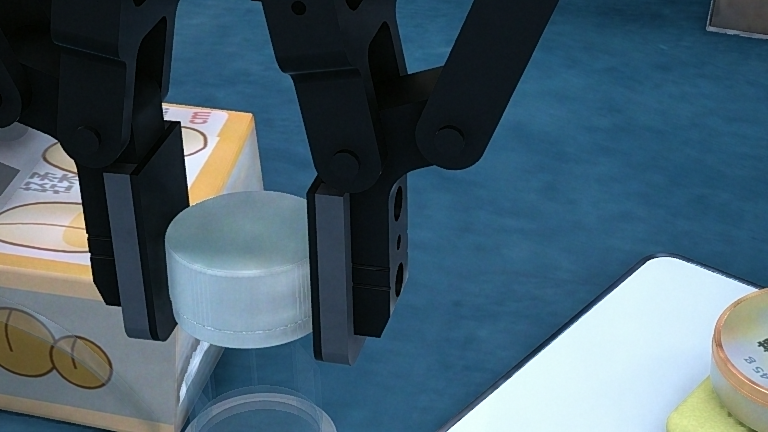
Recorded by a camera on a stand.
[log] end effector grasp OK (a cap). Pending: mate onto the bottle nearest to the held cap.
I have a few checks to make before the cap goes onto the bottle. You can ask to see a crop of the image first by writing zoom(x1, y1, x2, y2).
zoom(110, 92, 450, 432)
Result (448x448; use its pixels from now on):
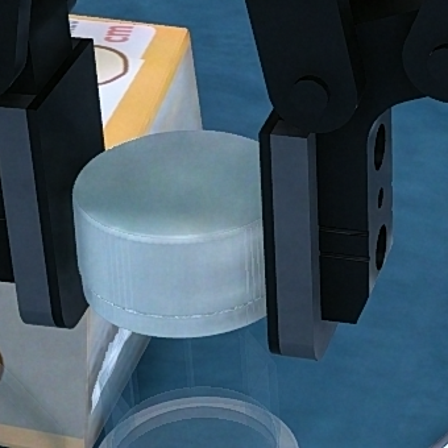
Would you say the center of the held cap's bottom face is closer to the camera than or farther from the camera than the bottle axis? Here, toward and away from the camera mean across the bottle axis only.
Farther
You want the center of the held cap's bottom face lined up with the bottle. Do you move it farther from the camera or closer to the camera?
Closer
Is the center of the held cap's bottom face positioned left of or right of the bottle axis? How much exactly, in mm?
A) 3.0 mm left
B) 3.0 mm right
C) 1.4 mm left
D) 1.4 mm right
D
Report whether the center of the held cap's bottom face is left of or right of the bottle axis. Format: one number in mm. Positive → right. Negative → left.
1.4
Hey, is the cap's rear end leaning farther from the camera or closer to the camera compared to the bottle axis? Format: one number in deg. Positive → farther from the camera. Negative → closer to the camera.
2.8
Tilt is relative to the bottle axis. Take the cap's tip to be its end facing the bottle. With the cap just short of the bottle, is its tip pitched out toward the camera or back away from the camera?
Out toward the camera
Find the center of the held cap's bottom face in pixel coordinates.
[189, 279]
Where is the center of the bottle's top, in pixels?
[187, 371]
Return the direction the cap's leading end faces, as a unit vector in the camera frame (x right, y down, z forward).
[0.02, 0.87, 0.50]
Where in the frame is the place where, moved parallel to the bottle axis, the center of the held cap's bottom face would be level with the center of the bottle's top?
[196, 356]
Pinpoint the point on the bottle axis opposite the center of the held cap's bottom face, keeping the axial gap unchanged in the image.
[180, 294]
